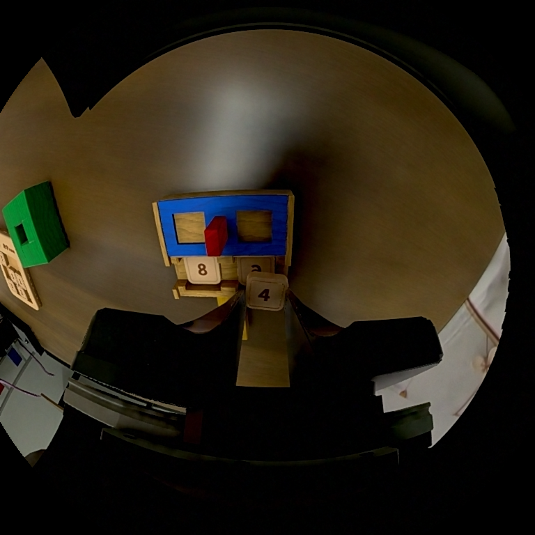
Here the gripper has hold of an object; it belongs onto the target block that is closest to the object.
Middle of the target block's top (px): (255, 270)
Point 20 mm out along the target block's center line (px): (254, 286)
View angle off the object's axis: 37°
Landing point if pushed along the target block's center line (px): (266, 278)
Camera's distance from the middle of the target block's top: 15.9 cm

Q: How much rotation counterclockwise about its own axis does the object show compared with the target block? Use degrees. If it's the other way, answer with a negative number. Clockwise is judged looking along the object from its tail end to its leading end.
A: -8

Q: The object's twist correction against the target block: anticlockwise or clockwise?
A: The twist correction is anticlockwise.
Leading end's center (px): (265, 288)

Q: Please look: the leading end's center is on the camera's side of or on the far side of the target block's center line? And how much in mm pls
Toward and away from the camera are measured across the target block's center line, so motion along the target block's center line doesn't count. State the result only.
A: Far side, 6.8 mm

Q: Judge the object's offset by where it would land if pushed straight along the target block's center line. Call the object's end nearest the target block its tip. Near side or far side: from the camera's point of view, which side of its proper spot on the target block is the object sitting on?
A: Far side
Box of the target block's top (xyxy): [235, 253, 275, 286]
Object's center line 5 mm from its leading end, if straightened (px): (265, 292)
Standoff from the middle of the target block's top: 12.7 mm
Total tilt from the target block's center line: 1°
